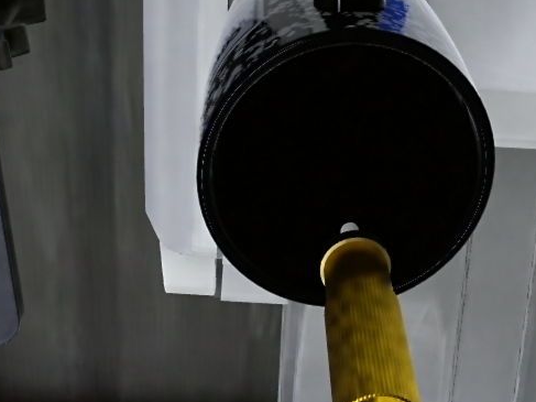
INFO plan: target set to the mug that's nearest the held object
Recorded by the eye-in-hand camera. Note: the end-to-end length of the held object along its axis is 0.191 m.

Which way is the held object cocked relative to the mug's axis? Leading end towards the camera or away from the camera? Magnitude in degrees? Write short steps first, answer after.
If it were straight, the held object would be seen about 29° from end-on
It's seen about 28° from end-on
Its tail end leans 29 - 28 = 1° towards the camera, so its leading end points away from the camera
=> 1° away
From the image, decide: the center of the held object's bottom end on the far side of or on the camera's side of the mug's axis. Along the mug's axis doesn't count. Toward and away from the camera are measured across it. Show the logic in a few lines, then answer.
Leading end at (349,230), mug at (344,183)
Gap along the axis ≈ 2.0 mm
Pushed straight in, it lands at (349,226)
Its miss has a component of 43.4 px away from the camera
Scale that way ≈ 3.05 px/mm
Offset = 43.4 / 3.05 = 14.2 mm
=> far side
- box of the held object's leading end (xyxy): [340, 221, 358, 238]
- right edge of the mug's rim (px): (483,155)
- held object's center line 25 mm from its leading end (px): (355,271)
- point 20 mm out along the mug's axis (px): (349,215)
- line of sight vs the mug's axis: 26°
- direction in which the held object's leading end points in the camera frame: [0.02, -0.63, 0.78]
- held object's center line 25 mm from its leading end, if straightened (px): (356,273)
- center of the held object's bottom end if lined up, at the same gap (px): (345,186)
